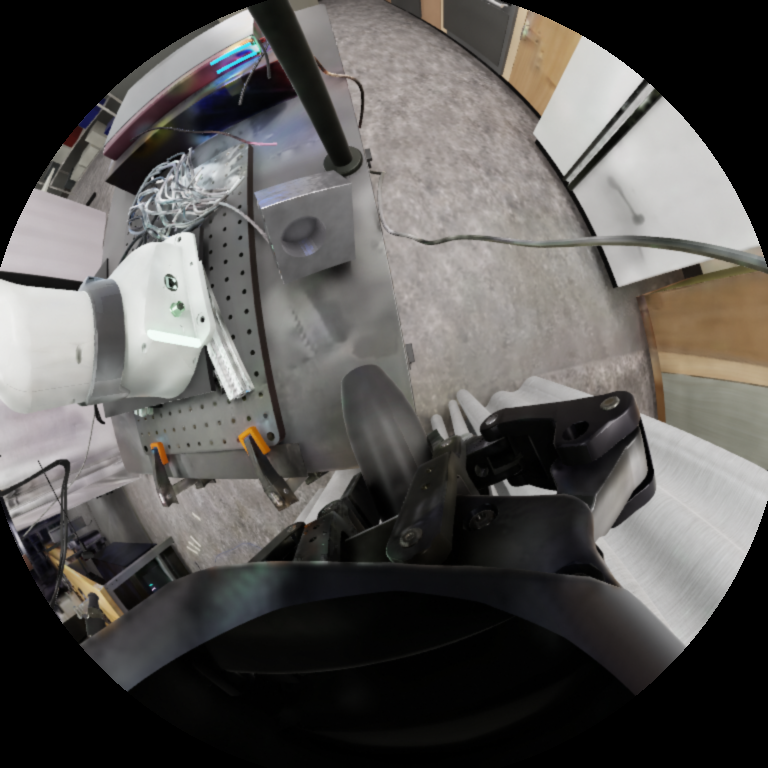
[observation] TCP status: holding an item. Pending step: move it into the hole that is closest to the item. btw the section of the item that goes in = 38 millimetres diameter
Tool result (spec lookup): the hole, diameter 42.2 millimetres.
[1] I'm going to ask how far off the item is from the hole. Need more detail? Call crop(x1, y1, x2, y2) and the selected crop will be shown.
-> crop(80, 70, 540, 530)
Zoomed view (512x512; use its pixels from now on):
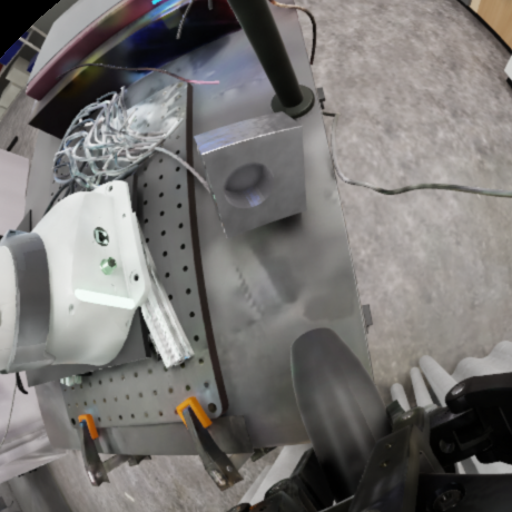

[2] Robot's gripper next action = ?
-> Swing the item's rear end 5 degrees to the right, pivoting on its leading end. Shift the item 13.9 mm to the right and 4.4 mm toward the viewer. Then push it straight in.

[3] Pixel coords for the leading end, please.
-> (312, 340)

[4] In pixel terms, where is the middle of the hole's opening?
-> (249, 186)

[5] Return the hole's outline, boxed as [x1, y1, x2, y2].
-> [223, 163, 274, 208]

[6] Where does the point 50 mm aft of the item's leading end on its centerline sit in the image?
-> (350, 428)

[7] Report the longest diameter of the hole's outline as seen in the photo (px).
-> 53 px

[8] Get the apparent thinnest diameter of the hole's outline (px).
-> 42 px

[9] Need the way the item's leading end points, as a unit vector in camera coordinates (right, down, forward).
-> [-0.38, -0.83, 0.41]

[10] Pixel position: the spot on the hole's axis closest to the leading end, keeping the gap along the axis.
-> (333, 323)

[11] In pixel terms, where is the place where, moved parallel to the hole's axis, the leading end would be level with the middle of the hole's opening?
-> (236, 198)
